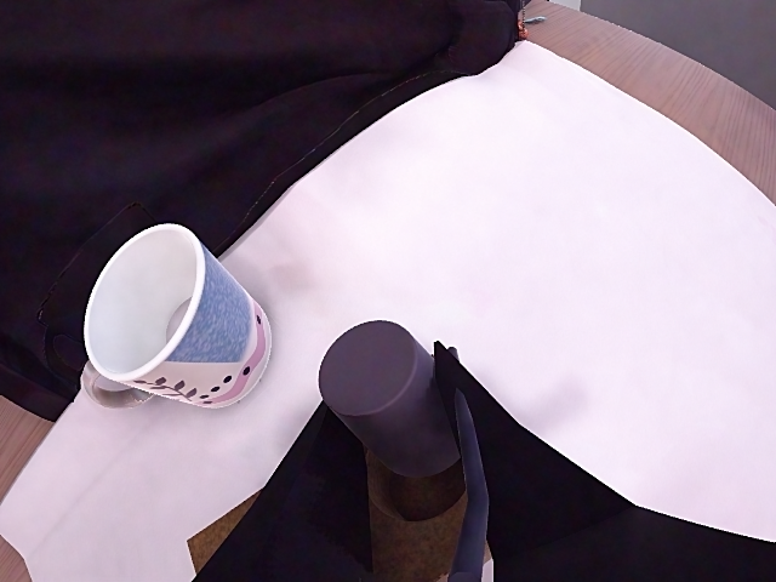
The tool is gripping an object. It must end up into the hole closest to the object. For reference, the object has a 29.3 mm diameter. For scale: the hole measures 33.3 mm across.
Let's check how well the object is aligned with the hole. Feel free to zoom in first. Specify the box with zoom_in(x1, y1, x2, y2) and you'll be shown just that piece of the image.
zoom_in(280, 262, 600, 582)
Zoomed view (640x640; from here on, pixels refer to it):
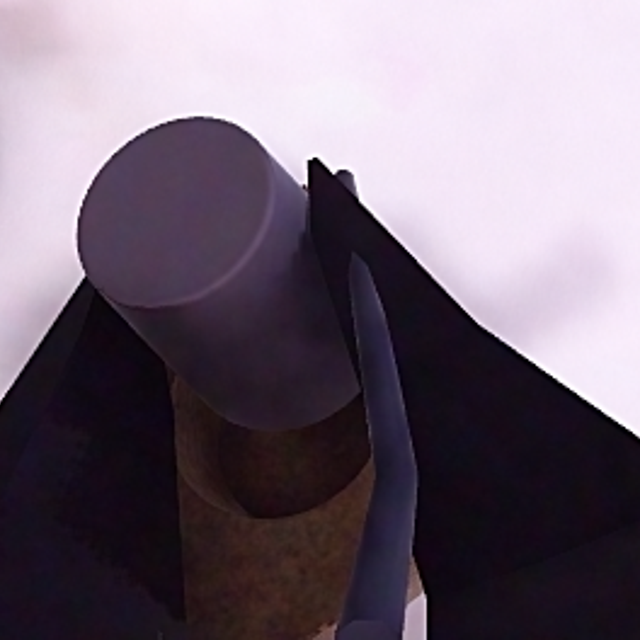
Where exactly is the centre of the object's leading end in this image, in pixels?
(281, 325)
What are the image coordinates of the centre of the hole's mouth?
(271, 406)
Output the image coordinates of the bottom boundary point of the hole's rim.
(274, 518)
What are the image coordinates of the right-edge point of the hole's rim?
(386, 388)
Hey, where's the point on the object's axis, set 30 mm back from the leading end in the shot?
(188, 227)
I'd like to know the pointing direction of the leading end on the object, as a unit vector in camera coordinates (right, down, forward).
[0.38, 0.61, 0.69]
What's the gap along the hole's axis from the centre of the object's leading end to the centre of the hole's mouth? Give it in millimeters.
10.7 mm
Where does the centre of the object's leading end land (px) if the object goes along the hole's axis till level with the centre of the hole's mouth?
(305, 350)
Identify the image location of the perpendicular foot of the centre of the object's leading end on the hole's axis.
(244, 385)
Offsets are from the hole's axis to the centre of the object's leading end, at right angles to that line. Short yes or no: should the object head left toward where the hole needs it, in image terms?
Yes
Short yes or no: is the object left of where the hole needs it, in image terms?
No
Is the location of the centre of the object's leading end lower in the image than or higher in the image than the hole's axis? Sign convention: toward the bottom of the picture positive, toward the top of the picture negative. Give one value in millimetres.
-7.8
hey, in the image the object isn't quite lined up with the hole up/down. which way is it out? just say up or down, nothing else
up
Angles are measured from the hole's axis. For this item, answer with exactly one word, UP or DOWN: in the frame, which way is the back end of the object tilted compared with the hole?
DOWN
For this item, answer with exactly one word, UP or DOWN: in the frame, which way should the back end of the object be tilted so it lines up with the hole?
UP
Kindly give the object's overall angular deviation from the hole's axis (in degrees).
2 deg
